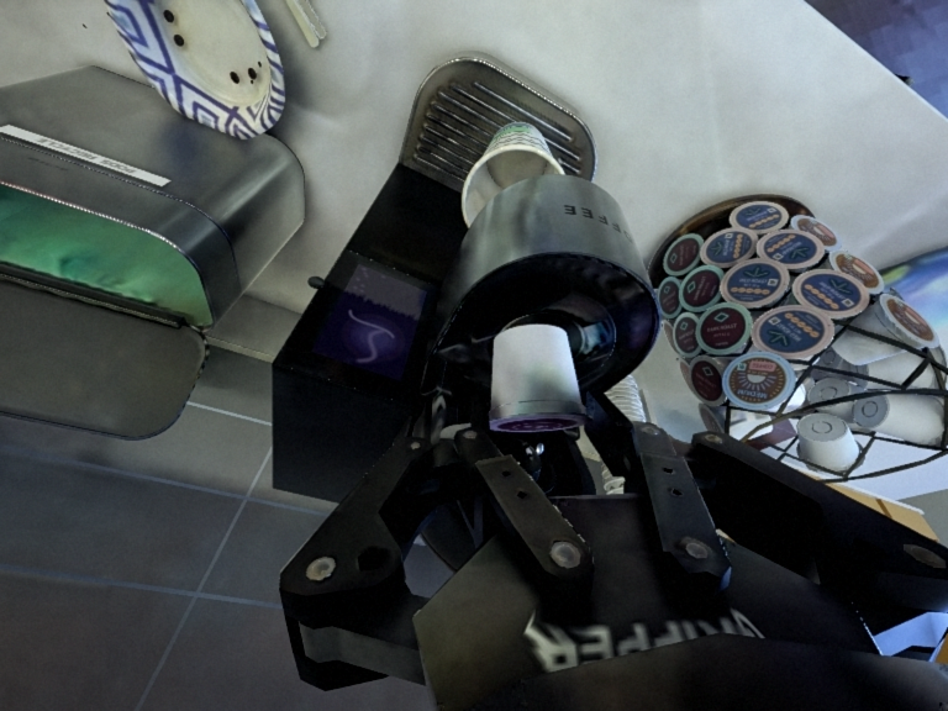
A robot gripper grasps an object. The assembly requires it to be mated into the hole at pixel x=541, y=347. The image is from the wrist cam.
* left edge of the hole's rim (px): [496, 349]

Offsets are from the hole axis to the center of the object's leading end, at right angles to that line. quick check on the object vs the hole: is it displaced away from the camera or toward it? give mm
toward the camera, 27.0 mm

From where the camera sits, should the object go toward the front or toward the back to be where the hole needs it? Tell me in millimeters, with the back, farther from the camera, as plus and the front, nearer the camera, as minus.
+27.0 mm
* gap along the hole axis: 18.3 mm
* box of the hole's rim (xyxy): [496, 313, 588, 375]
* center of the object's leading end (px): [529, 338]
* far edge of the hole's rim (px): [541, 375]

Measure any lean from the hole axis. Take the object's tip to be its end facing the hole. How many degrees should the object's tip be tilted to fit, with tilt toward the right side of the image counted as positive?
3°

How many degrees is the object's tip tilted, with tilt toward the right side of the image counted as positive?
-3°
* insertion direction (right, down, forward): [0.09, -0.75, 0.66]

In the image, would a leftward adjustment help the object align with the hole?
No

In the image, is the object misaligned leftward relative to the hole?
Yes

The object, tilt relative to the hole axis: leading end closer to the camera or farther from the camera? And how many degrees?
closer, 22°
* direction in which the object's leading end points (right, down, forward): [-0.03, -0.94, 0.34]
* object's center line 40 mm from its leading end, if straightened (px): [530, 403]
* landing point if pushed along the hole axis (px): [529, 314]
